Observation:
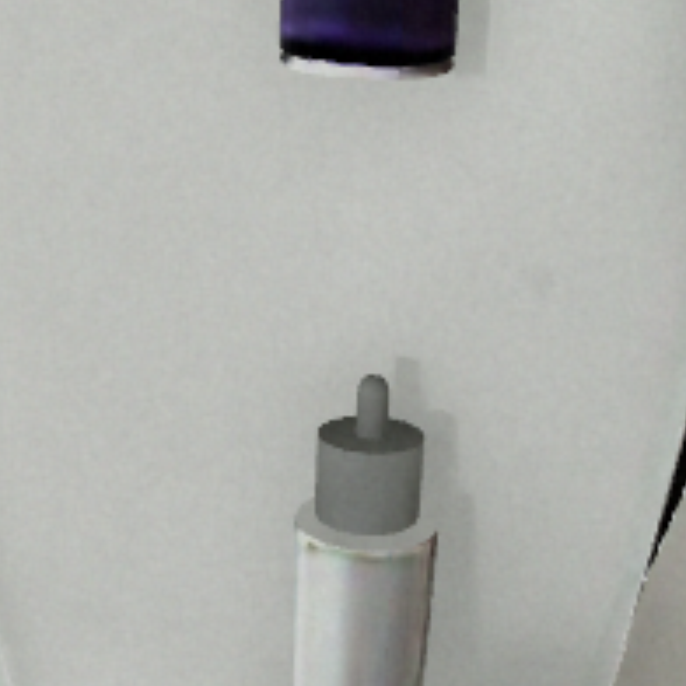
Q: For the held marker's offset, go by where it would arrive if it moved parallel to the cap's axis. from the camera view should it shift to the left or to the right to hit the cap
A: to the left

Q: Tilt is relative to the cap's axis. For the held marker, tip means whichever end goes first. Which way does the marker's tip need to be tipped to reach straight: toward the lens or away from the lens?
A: Toward the lens, by 13°.

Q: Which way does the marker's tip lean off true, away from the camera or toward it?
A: Away
